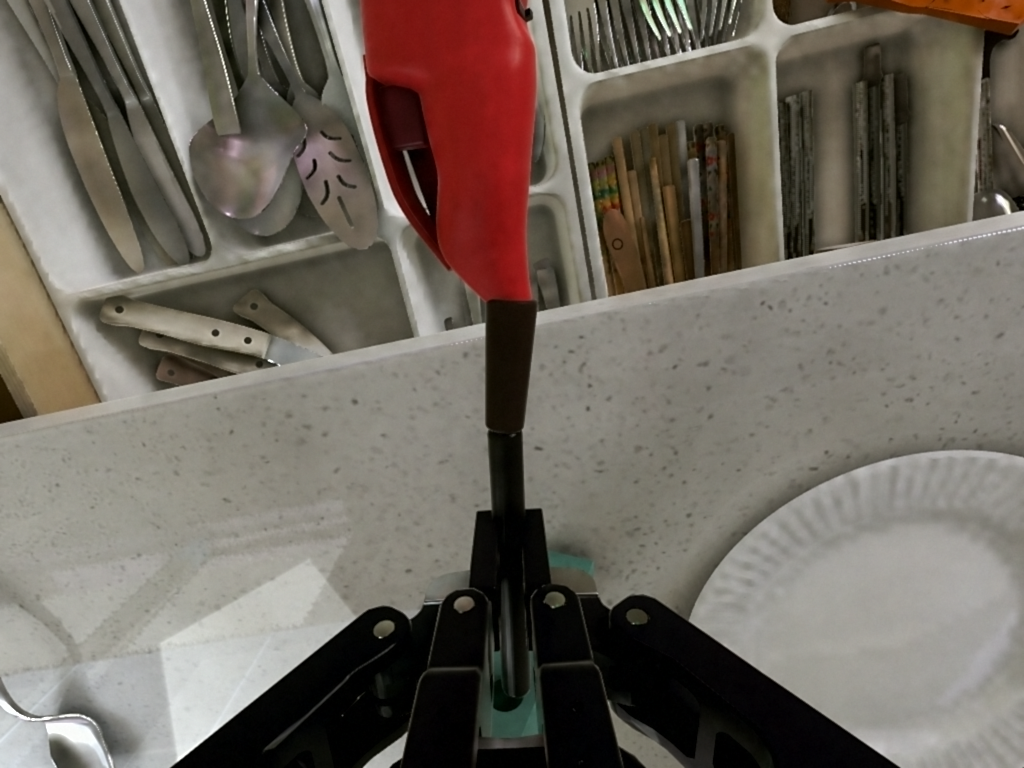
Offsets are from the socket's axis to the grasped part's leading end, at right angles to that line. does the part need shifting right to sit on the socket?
no
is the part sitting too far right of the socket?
yes
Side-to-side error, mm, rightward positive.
4.1 mm
